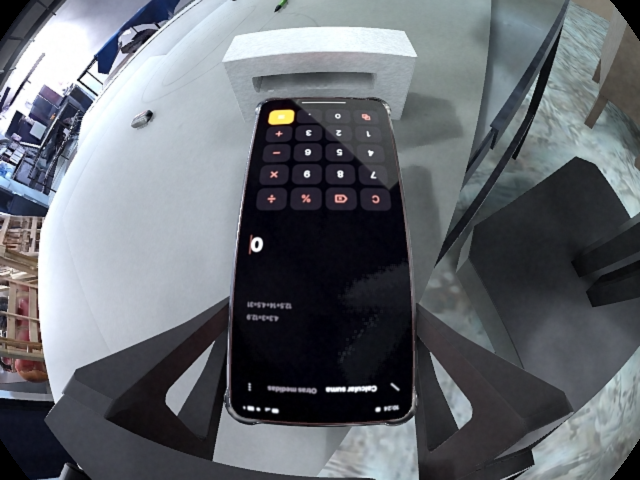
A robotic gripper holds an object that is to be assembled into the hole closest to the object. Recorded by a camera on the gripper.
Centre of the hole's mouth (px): (314, 80)
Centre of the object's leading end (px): (323, 100)
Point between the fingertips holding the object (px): (323, 311)
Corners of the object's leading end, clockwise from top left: (265, 96), (380, 96), (378, 107), (268, 107)
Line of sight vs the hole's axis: 36°
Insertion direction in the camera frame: [0.00, -0.94, 0.33]
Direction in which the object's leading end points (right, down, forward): [0.01, -0.95, 0.33]
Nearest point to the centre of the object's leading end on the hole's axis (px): (313, 102)
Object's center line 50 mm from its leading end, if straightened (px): (323, 166)
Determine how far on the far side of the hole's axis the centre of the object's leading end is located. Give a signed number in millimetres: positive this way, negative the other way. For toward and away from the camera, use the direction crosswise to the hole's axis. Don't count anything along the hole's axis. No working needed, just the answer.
-1.8
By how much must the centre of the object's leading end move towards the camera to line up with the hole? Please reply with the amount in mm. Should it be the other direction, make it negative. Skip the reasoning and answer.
-1.8
